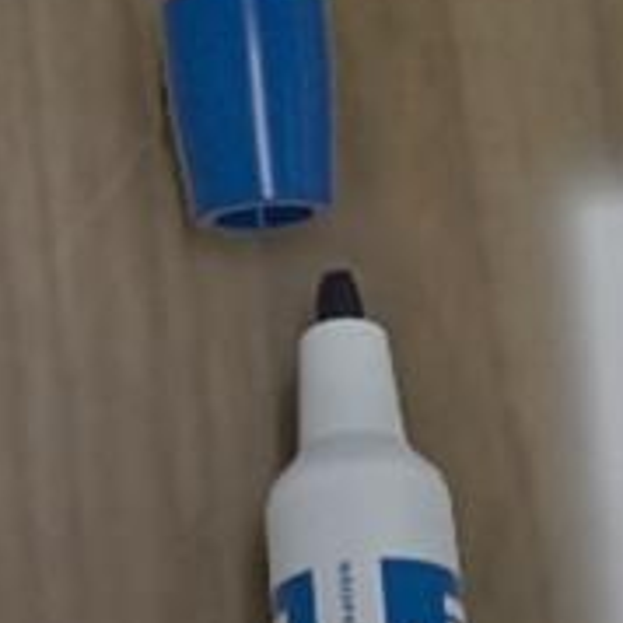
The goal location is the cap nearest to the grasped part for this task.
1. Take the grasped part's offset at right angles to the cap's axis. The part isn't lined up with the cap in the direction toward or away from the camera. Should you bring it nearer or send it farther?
Farther
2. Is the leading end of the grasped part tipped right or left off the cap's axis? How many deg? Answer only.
right, 1°
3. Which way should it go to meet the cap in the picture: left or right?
Left
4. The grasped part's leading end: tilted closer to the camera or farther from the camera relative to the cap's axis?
farther
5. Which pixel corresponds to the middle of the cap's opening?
[264, 217]
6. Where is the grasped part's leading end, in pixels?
[330, 266]
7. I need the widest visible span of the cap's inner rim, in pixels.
100 px
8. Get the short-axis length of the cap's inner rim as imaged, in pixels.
22 px
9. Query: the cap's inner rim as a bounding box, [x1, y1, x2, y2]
[214, 205, 313, 229]
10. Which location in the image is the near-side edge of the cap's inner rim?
[262, 206]
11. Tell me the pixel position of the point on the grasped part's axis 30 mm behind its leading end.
[354, 535]
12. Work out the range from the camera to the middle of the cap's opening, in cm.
23.0 cm
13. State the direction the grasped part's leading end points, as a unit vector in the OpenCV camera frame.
[-0.06, -0.91, 0.41]
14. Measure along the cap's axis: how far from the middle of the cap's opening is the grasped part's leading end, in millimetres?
7.0 mm
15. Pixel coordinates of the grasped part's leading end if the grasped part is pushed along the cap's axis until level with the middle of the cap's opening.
[323, 200]
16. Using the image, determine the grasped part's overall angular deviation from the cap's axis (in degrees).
18°
